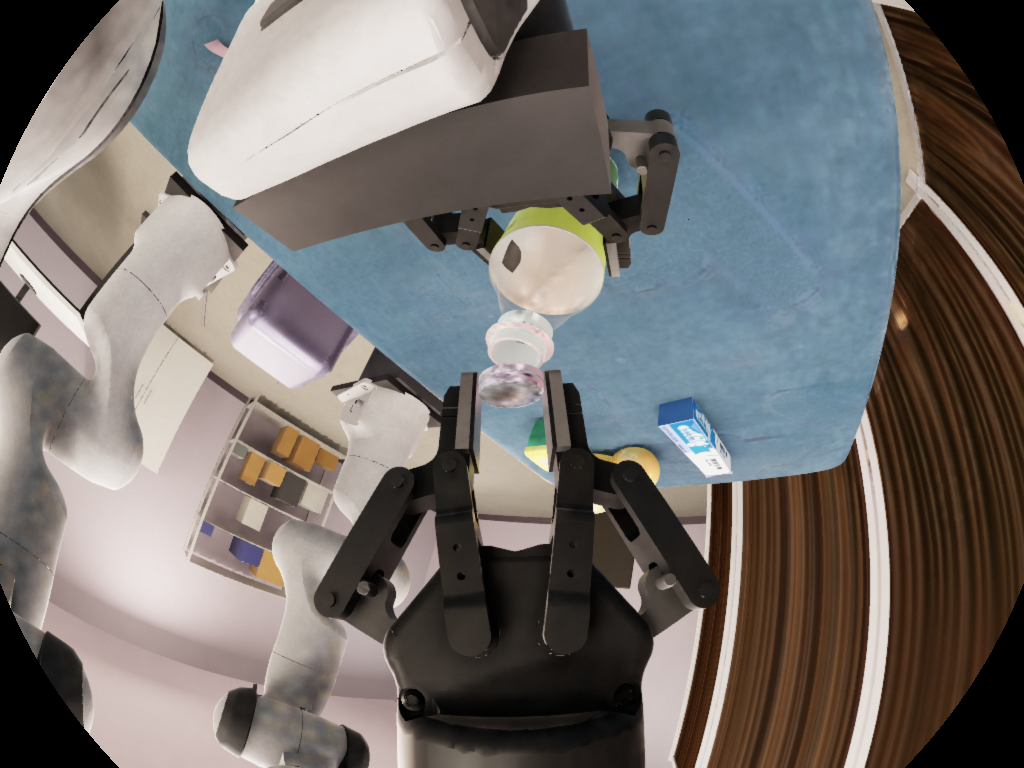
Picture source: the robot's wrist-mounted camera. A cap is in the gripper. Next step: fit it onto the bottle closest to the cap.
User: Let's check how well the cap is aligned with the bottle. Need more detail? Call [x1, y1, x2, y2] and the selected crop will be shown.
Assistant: [460, 320, 560, 420]
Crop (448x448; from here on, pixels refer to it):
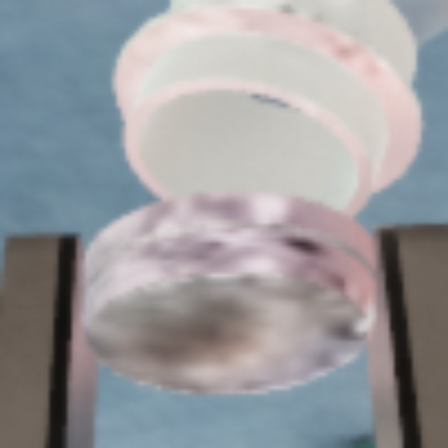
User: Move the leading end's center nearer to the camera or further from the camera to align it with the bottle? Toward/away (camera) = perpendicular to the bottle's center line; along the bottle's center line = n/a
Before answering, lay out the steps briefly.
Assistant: Leading end at (230, 264), bottle at (246, 164)
Gap along the axis ≈ 9.0 mm
Pushed straight on, it lands at (250, 189)
Its miss has a component of 22.4 px further from the camera
Scale that way ≈ 5.9 px/mm
Offset = 22.4 / 5.9 = 3.8 mm
So: Nearer
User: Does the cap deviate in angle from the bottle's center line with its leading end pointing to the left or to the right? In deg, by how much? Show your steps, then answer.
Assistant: Leading end at (230, 264)
10 mm back along its center line: (233, 358)
If it were straight, that would be at (207, 352)
The difference has a component of 27.5 px to the right
At about 10.75 px/mm, that's 27.5 / 10.75 = 2.6 mm
Its rear end leans asin(2.6 / 10) = 15° that way, so its leading end points to the left
So: 15 degrees left
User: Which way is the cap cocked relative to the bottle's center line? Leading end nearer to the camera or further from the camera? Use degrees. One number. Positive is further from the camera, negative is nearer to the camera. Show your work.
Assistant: If it were straight, the cap would be seen about 58° from end-on
It's seen about 62° from end-on
Its rear end leans 62 - 58 = 4° further from the camera, so its leading end points nearer to the camera
So: -4
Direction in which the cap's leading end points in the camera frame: [-0.03, -0.89, 0.45]
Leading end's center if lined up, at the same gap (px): (226, 240)
